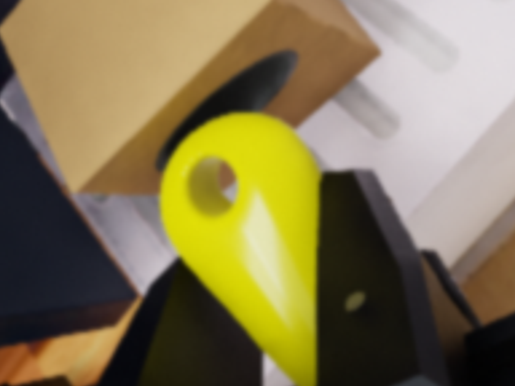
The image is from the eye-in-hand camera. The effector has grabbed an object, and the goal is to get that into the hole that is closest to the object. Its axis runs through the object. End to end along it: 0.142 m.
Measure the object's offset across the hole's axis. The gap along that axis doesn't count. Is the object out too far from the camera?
No

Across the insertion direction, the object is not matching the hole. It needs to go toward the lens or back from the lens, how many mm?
Back from the lens, 7 mm.

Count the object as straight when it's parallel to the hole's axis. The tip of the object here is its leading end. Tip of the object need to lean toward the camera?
No

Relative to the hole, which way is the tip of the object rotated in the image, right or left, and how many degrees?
Left, 1.6 degrees

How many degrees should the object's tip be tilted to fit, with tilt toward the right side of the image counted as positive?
1.6°

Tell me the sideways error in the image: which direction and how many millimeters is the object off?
Left, 6 mm

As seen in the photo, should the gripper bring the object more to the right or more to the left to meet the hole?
It should bring it more to the right.

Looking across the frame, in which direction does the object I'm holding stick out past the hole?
To the left.
